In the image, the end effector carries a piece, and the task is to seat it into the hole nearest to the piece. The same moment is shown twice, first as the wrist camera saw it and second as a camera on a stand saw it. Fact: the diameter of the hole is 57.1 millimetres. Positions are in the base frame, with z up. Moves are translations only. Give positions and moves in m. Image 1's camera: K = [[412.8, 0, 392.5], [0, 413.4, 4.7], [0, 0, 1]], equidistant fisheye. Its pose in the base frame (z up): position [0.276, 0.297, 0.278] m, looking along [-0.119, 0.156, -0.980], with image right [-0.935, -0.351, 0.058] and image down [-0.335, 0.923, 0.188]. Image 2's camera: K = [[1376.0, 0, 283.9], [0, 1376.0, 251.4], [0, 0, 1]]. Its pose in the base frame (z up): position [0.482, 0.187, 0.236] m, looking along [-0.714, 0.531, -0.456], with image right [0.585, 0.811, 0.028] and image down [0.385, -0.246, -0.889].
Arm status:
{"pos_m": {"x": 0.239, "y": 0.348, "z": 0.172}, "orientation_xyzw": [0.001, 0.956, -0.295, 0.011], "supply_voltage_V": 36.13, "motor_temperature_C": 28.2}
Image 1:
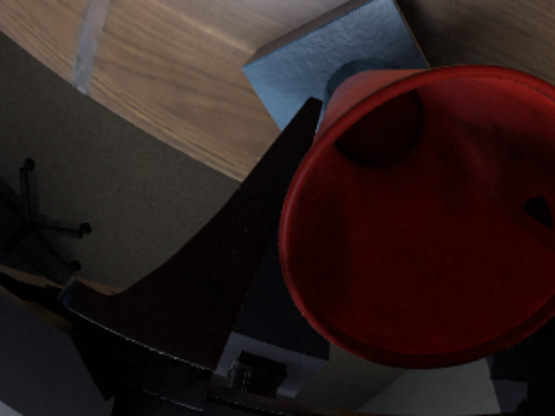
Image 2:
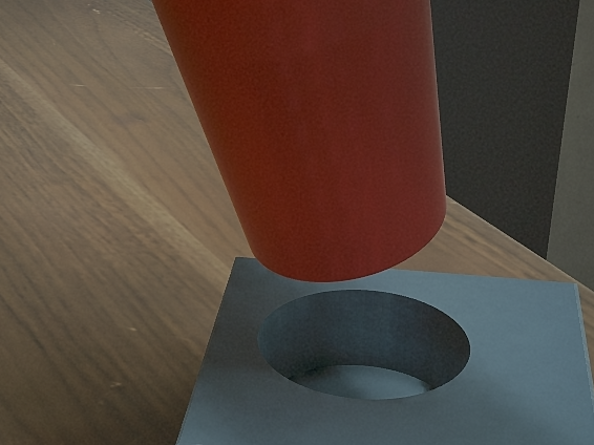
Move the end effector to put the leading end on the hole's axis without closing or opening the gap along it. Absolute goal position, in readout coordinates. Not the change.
{"x": 0.239, "y": 0.356, "z": 0.172}
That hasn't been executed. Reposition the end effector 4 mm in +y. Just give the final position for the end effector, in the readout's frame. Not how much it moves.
{"x": 0.239, "y": 0.352, "z": 0.172}
